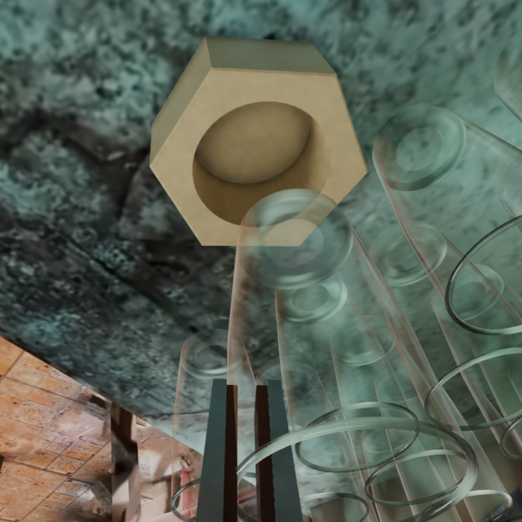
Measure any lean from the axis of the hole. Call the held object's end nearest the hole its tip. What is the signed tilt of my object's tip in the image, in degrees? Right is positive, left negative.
3°
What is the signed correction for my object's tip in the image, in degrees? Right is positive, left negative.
-3°
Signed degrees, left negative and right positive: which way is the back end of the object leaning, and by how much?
-3°
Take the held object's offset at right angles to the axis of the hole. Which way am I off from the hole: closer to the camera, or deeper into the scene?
Deeper into the scene.
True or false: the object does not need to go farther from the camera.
True
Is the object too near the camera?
No
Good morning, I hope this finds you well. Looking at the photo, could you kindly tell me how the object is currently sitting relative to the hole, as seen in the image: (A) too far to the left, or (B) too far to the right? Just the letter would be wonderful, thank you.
B
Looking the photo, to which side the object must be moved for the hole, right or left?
Left
